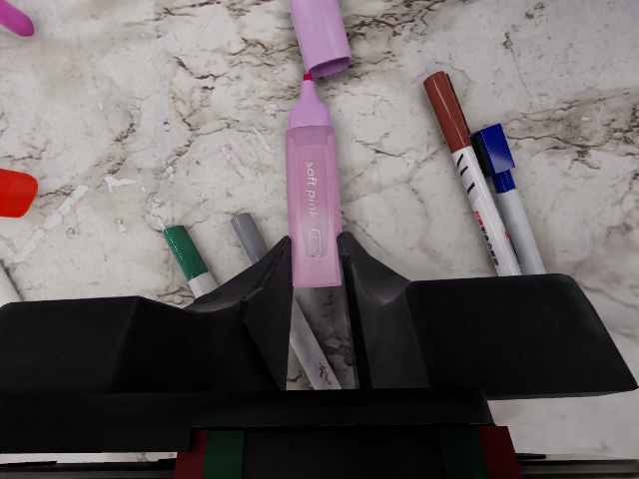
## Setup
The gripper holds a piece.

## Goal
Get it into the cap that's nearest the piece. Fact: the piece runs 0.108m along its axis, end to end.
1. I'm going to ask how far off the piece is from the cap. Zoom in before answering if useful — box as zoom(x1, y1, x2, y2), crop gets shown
zoom(230, 20, 360, 150)
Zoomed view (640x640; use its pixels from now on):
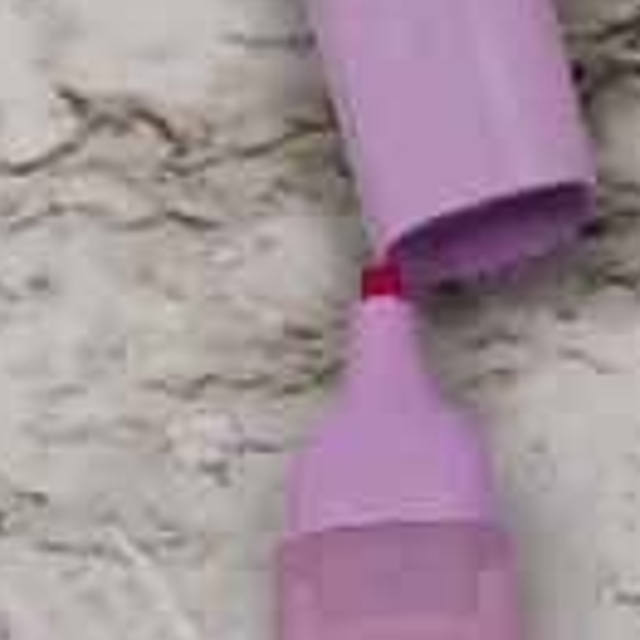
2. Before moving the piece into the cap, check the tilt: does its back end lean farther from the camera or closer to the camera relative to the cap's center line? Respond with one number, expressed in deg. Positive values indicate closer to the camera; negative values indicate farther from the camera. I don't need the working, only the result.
+9
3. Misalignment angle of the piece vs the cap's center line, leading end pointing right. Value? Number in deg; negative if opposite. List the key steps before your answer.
Leading end at (379, 263)
30 mm back along its center line: (394, 542)
If it were straight, that would be at (455, 547)
The difference has a component of 55.7 px left
At about 9.63 px/mm, that's 55.7 / 9.63 = 5.8 mm
Its back end leans asin(5.8 / 30) = 11° that way, so its leading end points right
Answer: +11
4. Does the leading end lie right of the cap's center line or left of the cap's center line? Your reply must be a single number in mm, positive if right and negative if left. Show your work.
Leading end at (379, 263), cap at (490, 236)
Gap along the axis ≈ 0.5 mm
Pushed straight in, it lands at (378, 259)
Its miss has a component of 114.0 px left
Scale that way ≈ 9.65 px/mm
Offset = 114.0 / 9.65 = 11.8 mm
Answer: -11.8
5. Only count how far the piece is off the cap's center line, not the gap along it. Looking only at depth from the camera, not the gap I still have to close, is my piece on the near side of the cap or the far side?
It's on the near side.
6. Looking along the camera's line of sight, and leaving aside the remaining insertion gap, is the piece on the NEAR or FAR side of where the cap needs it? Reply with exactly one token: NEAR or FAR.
NEAR
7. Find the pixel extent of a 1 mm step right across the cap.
9.6
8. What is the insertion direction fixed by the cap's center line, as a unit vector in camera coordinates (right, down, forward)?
[-0.27, -0.96, -0.05]
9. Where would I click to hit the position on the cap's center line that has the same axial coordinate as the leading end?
(491, 240)
